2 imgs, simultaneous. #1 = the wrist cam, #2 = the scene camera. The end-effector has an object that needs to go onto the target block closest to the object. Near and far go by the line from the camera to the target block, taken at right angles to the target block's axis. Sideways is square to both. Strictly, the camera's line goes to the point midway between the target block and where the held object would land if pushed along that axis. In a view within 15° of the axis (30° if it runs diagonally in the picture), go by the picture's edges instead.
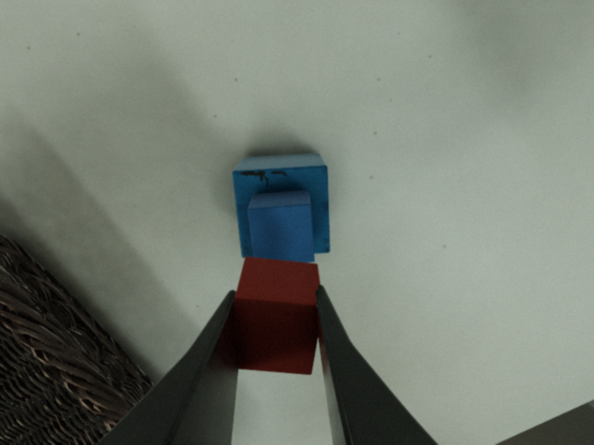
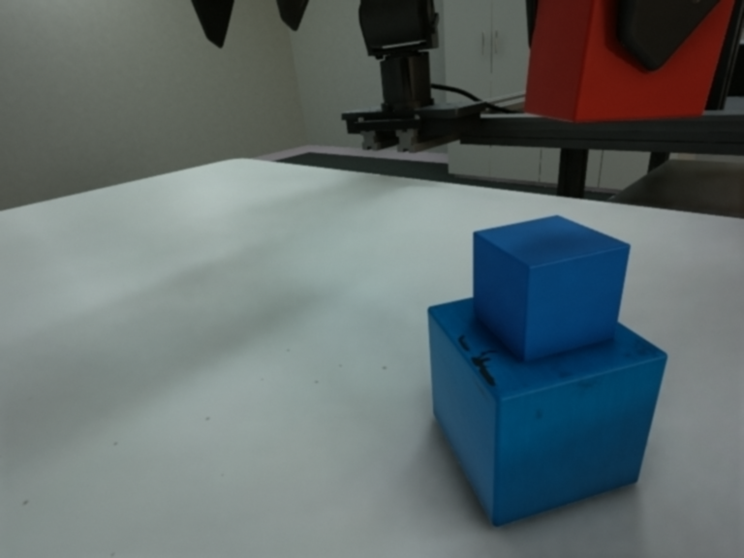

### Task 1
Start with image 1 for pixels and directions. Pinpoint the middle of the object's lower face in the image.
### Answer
[278, 291]
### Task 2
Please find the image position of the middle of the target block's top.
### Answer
[281, 236]
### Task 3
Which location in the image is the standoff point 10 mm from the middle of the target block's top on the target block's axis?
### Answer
[281, 244]
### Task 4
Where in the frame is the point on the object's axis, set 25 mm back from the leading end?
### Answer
[275, 331]
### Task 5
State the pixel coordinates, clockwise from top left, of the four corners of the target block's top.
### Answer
[246, 208], [311, 203], [315, 263], [254, 267]
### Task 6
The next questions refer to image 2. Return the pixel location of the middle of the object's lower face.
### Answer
[602, 114]
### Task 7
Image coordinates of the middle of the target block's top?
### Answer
[545, 236]
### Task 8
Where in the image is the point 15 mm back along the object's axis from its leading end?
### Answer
[615, 45]
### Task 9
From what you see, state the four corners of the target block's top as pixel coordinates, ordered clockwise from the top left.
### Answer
[471, 230], [558, 212], [633, 243], [528, 267]
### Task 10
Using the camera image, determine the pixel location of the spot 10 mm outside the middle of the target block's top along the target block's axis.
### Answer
[547, 201]
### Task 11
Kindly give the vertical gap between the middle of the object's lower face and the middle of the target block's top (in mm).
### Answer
30 mm
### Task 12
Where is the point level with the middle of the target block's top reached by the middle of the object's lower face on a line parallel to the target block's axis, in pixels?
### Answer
[588, 230]
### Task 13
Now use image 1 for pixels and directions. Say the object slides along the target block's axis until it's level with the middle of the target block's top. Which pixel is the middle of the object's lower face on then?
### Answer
[280, 260]
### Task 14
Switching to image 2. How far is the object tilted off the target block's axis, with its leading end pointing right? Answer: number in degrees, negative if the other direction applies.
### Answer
-3
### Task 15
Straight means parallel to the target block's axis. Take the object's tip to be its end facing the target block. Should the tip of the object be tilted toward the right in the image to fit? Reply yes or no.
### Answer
yes
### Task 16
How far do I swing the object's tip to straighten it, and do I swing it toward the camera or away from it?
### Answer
2°, away from the camera
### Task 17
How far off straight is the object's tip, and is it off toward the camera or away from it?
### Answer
2°, toward the camera
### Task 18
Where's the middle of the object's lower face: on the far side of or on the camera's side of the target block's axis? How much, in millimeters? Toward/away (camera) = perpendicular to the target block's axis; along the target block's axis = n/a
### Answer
Far side, 6 mm
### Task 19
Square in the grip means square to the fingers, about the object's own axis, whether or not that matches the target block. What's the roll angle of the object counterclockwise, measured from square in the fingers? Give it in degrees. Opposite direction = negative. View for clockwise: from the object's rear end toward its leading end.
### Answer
-10
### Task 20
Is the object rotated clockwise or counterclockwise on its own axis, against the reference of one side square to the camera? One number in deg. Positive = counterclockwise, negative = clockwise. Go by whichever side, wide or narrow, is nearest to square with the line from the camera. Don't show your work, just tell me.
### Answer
31
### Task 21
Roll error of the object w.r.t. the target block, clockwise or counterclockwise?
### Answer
Clockwise
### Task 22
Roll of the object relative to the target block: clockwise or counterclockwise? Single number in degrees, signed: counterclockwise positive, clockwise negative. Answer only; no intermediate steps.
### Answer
-11
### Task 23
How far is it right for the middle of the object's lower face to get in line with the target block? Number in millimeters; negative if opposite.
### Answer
-11
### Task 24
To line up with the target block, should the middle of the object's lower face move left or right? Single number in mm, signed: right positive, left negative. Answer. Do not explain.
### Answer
-11
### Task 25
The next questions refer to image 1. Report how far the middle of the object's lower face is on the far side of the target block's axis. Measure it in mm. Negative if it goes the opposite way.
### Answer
12
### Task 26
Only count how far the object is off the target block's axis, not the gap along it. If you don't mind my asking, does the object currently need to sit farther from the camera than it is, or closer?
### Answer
closer
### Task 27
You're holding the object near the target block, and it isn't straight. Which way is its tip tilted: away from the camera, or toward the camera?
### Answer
toward
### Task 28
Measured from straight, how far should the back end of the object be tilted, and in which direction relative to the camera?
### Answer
4°, toward the camera
